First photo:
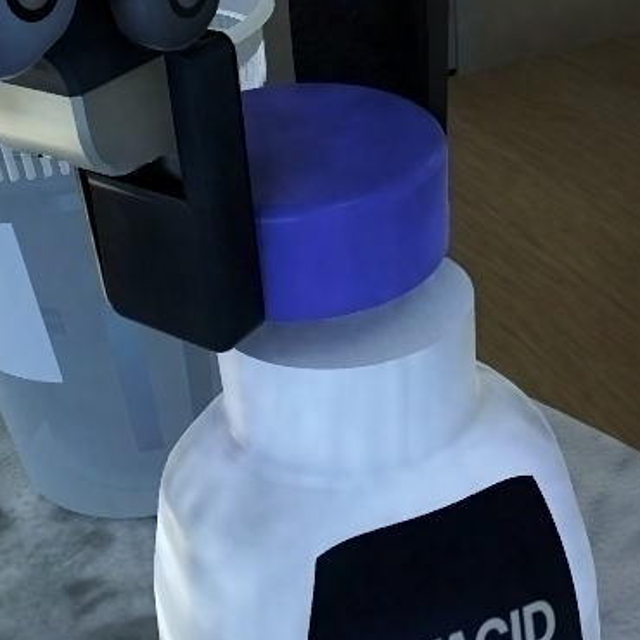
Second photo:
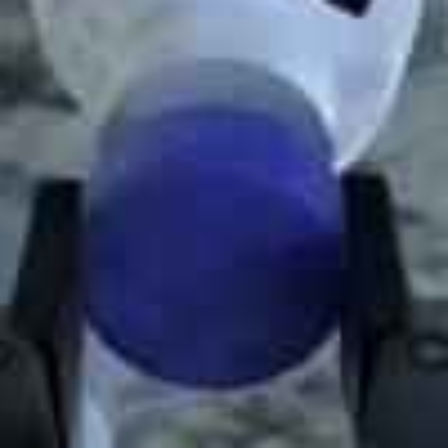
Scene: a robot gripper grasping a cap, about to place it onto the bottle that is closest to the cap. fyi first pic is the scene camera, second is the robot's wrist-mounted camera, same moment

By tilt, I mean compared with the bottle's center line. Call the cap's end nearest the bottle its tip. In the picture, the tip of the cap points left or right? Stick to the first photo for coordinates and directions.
left
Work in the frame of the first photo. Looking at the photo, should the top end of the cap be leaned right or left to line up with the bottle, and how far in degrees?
Left, 3°
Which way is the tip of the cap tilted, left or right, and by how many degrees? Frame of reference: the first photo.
Left, 3 degrees
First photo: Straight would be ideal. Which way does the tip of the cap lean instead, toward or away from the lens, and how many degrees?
Away from the lens, 4°
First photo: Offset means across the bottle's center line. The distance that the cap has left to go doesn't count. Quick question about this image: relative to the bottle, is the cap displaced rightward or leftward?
It's displaced leftward.
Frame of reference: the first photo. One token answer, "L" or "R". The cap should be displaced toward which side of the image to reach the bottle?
R
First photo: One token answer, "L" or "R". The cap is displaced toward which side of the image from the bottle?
L
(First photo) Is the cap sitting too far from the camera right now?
Yes
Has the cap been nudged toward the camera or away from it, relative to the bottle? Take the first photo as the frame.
Away from it
